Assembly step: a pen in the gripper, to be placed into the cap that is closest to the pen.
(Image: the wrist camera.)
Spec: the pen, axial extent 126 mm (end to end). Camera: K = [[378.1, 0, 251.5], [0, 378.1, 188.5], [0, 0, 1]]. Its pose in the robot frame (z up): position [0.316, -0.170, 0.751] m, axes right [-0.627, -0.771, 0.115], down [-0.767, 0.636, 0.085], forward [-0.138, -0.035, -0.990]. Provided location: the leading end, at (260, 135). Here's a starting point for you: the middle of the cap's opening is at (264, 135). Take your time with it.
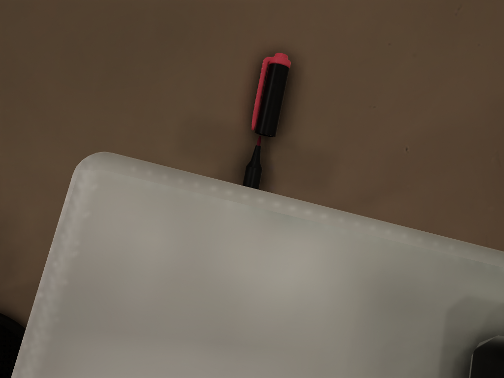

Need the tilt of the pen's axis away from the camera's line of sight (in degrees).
85.0 degrees

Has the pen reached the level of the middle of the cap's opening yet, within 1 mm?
yes

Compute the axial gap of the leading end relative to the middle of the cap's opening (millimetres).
0.6 mm

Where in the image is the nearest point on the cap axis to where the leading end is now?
(264, 136)

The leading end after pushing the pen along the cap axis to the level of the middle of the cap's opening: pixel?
(260, 134)

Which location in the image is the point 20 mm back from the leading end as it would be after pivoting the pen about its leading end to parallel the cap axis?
(251, 175)

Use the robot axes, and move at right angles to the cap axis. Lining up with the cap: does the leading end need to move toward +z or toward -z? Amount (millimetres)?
Can't tell exactly from this view: somewhere between 1.0 mm -z and 12.0 mm +z. I'd look again from closer, or from another side.

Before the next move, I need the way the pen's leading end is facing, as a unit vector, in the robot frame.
[0.65, -0.76, -0.01]

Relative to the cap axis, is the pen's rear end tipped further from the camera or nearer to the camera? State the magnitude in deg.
Can't tell exactly from this view: probably between 19.0 degrees nearer and 13.0 degrees further. I'd look again from closer, or from another side.

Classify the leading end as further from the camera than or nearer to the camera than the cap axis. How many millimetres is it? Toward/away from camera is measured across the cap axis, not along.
Unclear from this view: probably between 14.0 mm nearer and 9.0 mm further. I'd look again from closer, or from another side.

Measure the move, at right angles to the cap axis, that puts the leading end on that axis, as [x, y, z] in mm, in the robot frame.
[-1.6, -1.3, 1.9]
